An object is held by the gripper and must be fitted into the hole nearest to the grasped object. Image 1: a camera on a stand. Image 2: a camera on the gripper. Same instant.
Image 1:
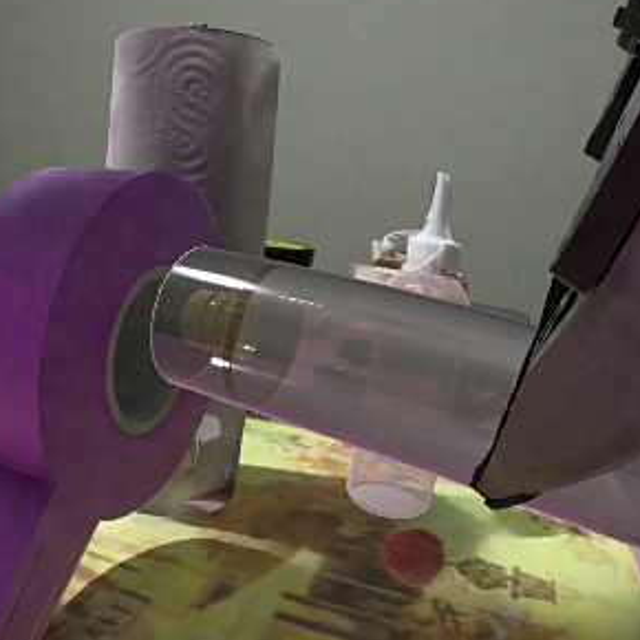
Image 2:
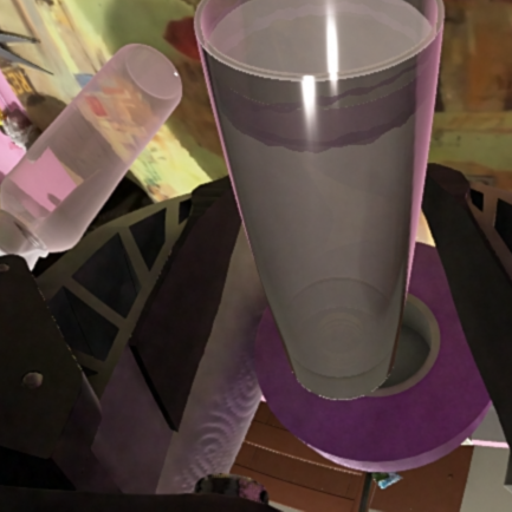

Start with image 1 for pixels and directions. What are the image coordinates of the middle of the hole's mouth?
x=154, y=351
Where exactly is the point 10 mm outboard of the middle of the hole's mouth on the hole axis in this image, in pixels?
x=184, y=357
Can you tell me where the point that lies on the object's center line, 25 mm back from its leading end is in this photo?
x=267, y=336
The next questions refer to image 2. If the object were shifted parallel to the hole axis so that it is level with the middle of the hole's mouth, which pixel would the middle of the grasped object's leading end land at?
x=344, y=355
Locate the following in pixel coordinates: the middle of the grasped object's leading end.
x=341, y=350
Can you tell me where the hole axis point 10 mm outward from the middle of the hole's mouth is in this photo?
x=375, y=330
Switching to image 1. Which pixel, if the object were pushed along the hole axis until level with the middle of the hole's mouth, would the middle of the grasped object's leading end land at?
x=175, y=313
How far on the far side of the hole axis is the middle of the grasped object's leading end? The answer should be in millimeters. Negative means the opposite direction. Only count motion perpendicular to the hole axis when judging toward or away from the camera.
8.7
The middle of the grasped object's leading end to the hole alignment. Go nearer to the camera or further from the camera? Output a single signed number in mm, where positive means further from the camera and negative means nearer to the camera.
-8.7
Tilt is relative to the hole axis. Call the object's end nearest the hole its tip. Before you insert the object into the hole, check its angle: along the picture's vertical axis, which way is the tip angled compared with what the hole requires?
Up
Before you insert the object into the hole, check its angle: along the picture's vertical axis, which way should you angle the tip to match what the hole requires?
Down
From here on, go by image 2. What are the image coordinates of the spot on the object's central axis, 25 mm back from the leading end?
x=339, y=326
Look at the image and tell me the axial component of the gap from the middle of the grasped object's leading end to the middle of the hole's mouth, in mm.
6.3
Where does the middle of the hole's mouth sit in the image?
x=377, y=339
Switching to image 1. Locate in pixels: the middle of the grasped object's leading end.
x=194, y=316
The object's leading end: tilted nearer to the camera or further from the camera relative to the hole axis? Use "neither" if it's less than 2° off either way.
further
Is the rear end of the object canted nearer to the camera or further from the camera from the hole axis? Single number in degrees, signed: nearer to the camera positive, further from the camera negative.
7
